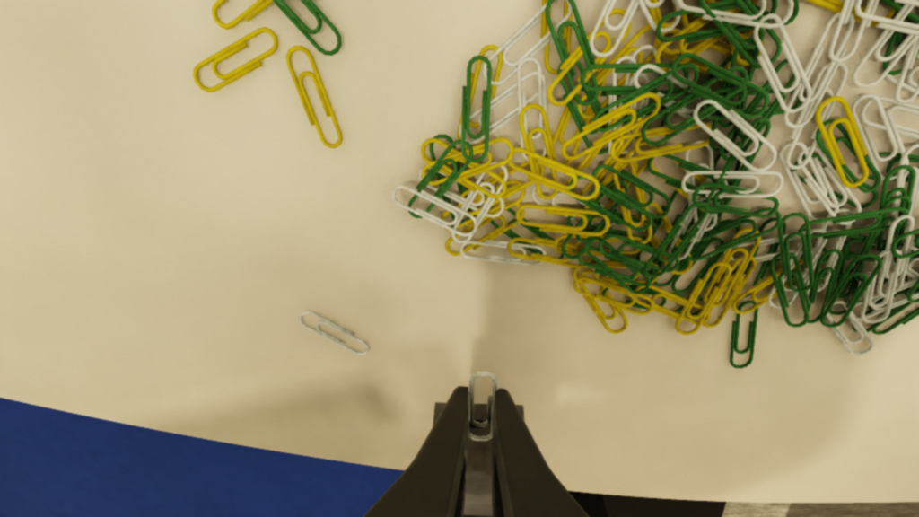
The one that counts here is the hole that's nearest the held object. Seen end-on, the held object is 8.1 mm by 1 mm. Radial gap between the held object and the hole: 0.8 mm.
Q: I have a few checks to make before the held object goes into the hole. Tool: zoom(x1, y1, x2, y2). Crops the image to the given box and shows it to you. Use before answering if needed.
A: zoom(370, 350, 530, 510)
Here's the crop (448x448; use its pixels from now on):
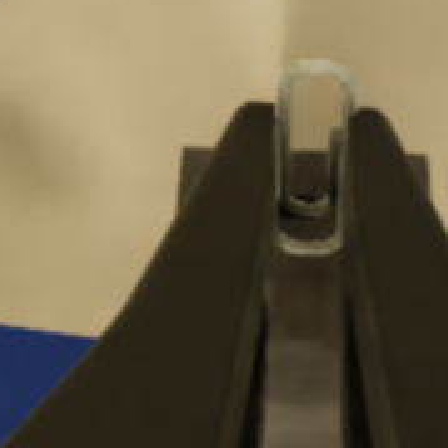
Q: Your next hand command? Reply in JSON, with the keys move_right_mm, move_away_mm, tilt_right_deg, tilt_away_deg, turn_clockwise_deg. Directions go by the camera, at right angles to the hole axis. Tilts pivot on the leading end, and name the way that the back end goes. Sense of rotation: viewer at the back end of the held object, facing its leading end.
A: {"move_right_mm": -3.6, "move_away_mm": 6.4, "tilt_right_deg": 0, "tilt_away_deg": -6, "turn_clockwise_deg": -2}
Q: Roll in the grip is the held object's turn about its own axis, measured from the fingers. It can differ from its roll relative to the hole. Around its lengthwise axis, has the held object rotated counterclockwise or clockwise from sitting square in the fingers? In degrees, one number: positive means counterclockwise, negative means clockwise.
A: -1
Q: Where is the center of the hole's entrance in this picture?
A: (271, 205)
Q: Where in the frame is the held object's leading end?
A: (306, 252)
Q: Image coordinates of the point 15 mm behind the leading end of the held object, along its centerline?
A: (309, 162)
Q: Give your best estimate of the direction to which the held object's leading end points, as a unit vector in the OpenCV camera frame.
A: [0.01, 0.81, 0.59]
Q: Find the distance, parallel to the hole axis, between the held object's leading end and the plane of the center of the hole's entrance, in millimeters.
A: 3 mm
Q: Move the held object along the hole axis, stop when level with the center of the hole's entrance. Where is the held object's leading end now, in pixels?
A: (306, 267)
